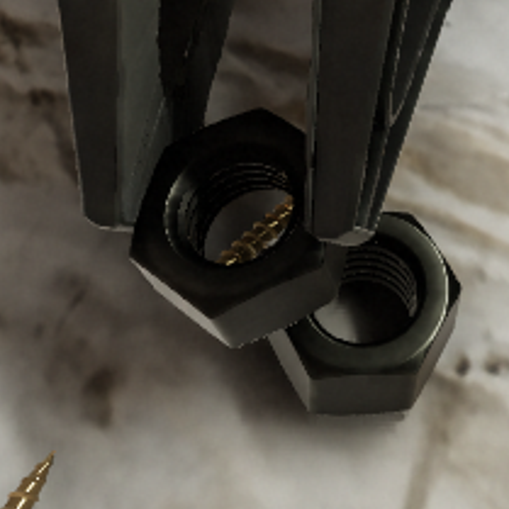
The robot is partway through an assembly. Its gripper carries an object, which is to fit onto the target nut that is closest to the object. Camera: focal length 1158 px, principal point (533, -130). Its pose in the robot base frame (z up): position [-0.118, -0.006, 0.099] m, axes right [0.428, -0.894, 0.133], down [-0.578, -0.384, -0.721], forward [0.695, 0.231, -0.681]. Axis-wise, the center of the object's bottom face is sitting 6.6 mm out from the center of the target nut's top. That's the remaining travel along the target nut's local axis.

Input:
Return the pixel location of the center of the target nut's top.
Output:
(365, 286)
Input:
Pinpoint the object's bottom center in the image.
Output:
(259, 244)
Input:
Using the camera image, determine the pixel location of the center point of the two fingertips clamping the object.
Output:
(237, 222)
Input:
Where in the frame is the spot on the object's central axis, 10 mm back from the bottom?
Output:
(239, 209)
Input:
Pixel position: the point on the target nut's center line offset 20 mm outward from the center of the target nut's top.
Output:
(371, 198)
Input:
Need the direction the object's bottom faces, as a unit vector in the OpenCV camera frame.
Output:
[0.03, 0.63, 0.77]
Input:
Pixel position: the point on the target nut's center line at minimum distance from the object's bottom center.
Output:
(367, 259)
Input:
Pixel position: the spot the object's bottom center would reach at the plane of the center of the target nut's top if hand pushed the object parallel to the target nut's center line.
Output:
(260, 272)
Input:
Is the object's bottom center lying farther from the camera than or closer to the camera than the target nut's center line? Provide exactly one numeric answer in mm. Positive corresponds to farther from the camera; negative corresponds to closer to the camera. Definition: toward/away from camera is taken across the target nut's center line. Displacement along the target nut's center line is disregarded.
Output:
2.5
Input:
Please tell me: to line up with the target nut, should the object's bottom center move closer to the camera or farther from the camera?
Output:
Closer
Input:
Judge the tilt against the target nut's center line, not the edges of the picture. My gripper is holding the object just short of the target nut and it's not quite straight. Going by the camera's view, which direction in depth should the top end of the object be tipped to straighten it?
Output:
Away from the camera
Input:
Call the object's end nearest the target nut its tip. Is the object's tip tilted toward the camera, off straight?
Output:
No.
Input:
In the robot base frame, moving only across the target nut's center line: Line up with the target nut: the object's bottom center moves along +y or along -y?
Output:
-y
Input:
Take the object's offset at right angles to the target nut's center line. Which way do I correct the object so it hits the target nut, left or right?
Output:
right
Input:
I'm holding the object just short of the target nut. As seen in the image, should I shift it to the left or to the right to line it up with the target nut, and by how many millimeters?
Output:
To the right, 12.3 mm
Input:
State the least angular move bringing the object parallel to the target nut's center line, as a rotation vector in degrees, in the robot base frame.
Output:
[5, 11, 0]
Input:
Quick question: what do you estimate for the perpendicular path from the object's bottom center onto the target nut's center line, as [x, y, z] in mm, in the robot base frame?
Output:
[4.6, -11.7, 0.0]
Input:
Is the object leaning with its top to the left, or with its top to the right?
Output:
Top to the left
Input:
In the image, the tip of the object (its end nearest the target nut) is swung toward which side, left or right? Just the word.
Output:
right
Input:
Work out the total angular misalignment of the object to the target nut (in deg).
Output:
12
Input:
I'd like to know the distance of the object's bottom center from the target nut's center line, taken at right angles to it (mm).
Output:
12.5
